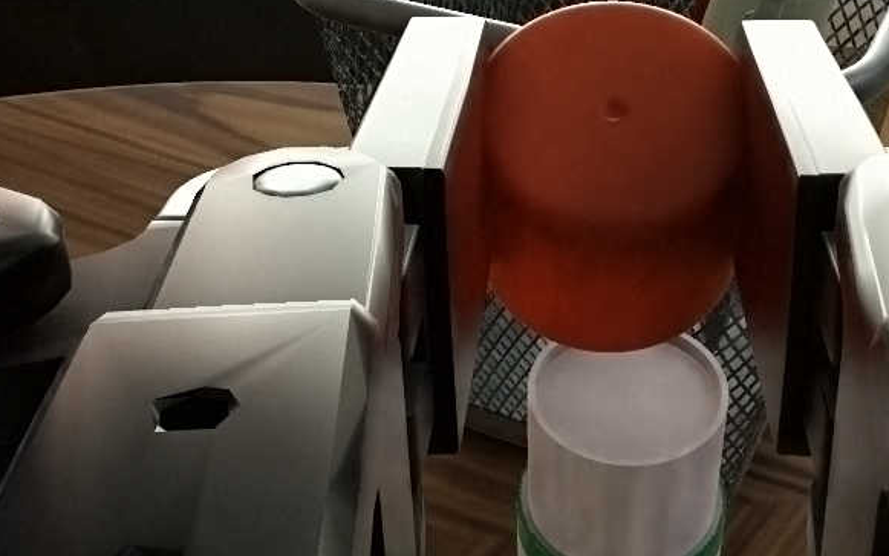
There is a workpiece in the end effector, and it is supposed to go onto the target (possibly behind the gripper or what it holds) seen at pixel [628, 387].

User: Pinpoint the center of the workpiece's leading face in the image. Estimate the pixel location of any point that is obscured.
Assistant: (608, 235)

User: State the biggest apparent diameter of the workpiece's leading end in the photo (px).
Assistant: 261 px

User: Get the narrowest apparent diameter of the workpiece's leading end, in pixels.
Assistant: 225 px

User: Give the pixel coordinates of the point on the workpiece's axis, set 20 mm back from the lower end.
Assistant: (613, 119)

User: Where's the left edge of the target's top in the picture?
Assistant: (526, 382)

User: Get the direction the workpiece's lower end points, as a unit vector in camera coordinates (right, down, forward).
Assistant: [-0.01, 0.50, 0.87]

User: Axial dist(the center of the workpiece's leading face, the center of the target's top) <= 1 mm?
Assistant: No

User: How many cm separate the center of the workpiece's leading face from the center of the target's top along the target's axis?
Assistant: 2.58 cm

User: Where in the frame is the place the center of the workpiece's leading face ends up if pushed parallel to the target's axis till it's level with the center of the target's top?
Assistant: (600, 410)

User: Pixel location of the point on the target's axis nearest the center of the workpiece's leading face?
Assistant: (638, 213)

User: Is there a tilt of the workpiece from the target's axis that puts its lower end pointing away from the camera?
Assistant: Yes

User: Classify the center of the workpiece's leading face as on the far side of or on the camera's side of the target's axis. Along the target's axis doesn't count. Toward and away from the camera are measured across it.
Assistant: Camera's side
